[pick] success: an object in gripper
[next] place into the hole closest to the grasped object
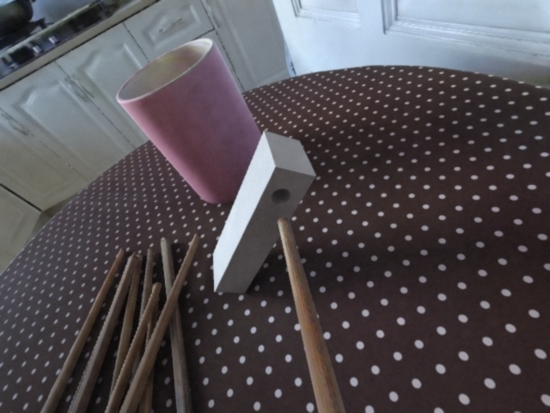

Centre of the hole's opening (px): (280, 196)
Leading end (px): (283, 220)
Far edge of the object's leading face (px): (284, 224)
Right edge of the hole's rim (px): (290, 193)
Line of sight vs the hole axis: 43.7 deg
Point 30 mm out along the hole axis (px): (296, 247)
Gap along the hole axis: 16 mm
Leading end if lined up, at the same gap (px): (288, 221)
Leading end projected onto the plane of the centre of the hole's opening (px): (275, 194)

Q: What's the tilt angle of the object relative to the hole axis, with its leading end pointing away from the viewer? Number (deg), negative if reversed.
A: 0.4

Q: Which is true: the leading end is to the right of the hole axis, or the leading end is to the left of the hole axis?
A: Left

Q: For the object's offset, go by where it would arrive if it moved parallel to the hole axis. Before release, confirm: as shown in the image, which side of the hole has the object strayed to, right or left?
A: Left

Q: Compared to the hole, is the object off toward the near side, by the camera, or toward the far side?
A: Toward the near side, 2 mm.

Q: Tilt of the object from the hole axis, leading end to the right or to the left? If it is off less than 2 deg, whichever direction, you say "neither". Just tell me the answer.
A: neither

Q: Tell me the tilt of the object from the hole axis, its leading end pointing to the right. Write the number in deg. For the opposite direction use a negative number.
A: 1.2
